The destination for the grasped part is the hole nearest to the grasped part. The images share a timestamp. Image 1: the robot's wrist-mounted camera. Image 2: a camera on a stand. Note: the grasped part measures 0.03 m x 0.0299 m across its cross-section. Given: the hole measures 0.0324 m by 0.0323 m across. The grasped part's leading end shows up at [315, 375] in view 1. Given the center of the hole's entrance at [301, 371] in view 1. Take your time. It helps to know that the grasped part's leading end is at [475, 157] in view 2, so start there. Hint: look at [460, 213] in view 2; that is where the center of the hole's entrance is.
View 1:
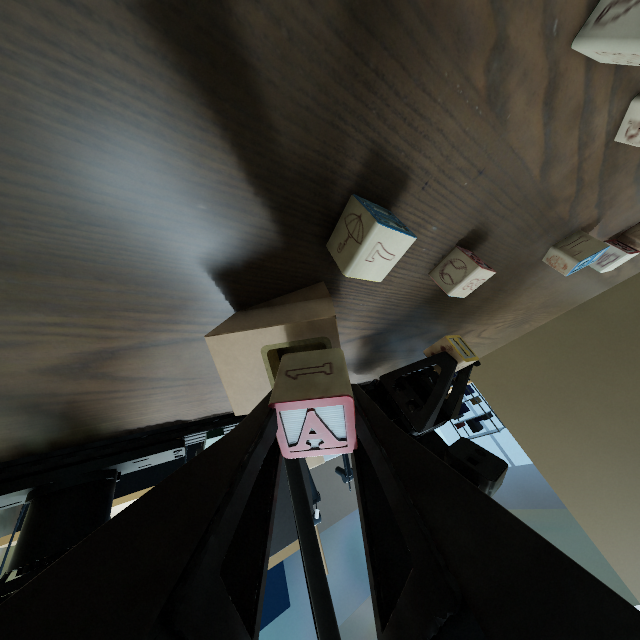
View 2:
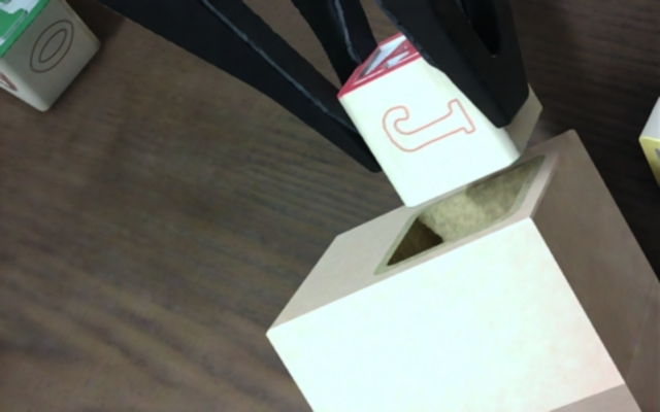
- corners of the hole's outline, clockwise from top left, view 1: [265, 350], [325, 341], [334, 391], [279, 399]
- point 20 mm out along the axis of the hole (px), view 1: [297, 396]
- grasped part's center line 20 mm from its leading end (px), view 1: [315, 407]
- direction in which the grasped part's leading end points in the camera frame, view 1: [-0.01, -0.40, 0.92]
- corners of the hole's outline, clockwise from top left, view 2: [419, 212], [535, 160], [507, 215], [383, 269]
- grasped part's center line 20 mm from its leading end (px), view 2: [430, 83]
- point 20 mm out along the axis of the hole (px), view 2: [417, 139]
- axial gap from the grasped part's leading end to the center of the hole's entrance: 10 mm
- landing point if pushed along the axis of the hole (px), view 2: [497, 194]
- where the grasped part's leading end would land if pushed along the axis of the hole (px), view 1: [316, 365]
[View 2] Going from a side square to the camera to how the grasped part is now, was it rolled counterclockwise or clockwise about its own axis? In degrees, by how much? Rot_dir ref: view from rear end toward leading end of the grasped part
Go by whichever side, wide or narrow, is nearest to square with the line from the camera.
24° clockwise
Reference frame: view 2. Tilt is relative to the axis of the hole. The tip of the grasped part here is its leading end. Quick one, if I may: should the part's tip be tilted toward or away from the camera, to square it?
Toward
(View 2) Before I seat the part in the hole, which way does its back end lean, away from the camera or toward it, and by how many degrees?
Toward the camera, by 4 degrees.
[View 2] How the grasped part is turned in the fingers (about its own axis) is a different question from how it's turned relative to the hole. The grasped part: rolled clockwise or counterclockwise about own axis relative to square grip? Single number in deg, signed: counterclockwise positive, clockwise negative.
+7
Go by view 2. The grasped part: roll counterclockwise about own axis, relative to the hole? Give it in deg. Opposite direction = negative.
-2
